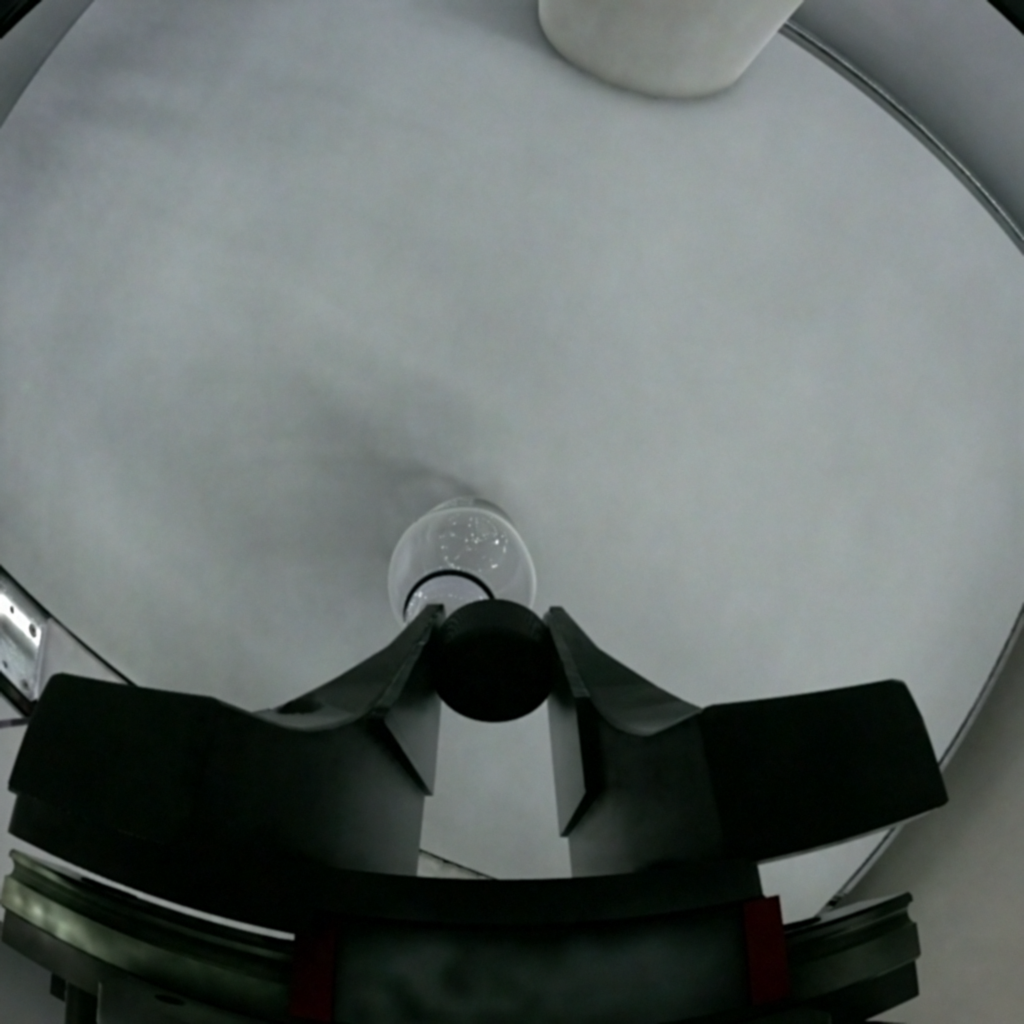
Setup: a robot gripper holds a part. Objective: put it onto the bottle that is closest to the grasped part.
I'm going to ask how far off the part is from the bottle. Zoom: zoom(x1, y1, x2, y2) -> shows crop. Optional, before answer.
zoom(370, 520, 690, 840)
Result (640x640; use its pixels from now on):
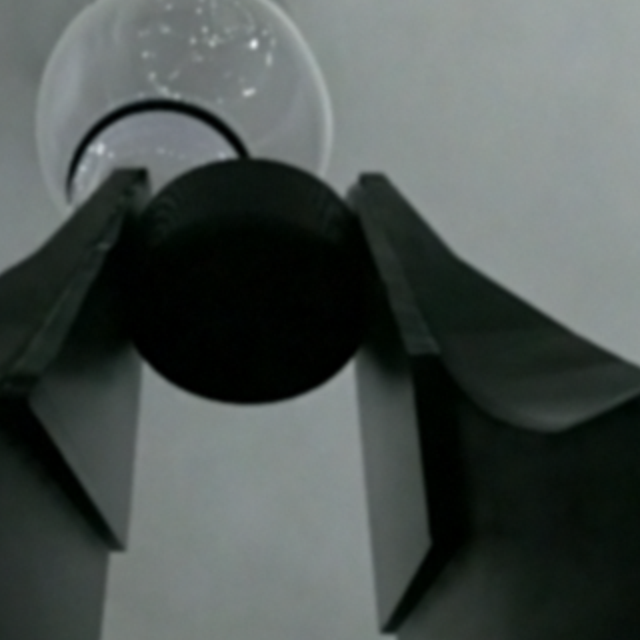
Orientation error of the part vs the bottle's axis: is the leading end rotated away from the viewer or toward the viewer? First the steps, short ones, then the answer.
If it were straight, the part would be seen about 21° from end-on
It's seen about 35° from end-on
Its rear end leans 35 - 21 = 14° away from the viewer, so its leading end points toward the viewer
Answer: Toward
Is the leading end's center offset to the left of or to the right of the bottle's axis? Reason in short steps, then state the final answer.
Leading end at [247, 254], bottle at [154, 224]
Gap along the axis ≈ 16.6 mm
Pushed straight on, it lands at [248, 213]
Its miss has a component of 92.1 px to the right
Scale that way ≈ 6.9 px/mm
Offset = 92.1 / 6.9 = 13.3 mm
Answer: Right
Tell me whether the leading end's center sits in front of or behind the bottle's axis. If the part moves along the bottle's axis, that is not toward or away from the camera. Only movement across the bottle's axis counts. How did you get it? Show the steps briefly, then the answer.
Leading end at [247, 254], bottle at [154, 224]
Gap along the axis ≈ 16.6 mm
Pushed straight on, it lands at [248, 213]
Its miss has a component of 24.5 px toward the viewer
Scale that way ≈ 6.45 px/mm
Offset = 24.5 / 6.45 = 3.8 mm
Answer: In front
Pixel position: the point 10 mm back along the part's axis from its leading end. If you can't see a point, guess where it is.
[246, 301]
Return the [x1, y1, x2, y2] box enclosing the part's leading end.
[133, 156, 362, 341]
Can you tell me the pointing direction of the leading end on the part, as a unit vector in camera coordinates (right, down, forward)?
[-0.01, -0.36, 0.93]
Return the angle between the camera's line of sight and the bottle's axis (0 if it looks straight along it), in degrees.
20°
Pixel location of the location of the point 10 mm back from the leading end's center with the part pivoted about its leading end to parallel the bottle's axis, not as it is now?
[247, 284]
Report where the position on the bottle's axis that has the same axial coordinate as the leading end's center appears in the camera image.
[142, 266]
